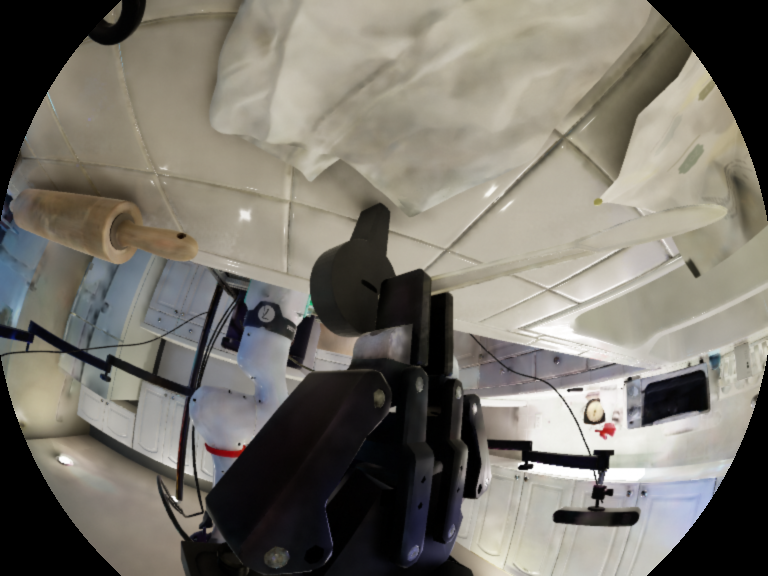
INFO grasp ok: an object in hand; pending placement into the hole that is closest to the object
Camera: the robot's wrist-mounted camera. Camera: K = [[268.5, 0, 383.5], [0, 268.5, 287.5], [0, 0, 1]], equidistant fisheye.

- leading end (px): (379,298)
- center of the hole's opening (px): (369,286)
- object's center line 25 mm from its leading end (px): (423,288)
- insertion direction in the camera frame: [-0.77, 0.18, 0.62]
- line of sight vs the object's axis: 50°
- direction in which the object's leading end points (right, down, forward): [-0.76, 0.20, 0.62]
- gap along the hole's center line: 2.2 mm
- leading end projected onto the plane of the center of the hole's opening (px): (375,299)

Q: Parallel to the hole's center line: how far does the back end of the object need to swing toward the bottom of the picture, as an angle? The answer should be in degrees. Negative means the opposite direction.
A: 1

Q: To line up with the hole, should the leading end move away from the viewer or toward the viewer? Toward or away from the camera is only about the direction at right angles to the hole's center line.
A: toward

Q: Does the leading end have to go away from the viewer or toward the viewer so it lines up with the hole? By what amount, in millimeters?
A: 2.3 mm toward

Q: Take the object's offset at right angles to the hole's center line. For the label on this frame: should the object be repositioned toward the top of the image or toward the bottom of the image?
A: Top

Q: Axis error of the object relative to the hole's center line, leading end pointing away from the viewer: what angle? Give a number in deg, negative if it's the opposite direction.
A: 0
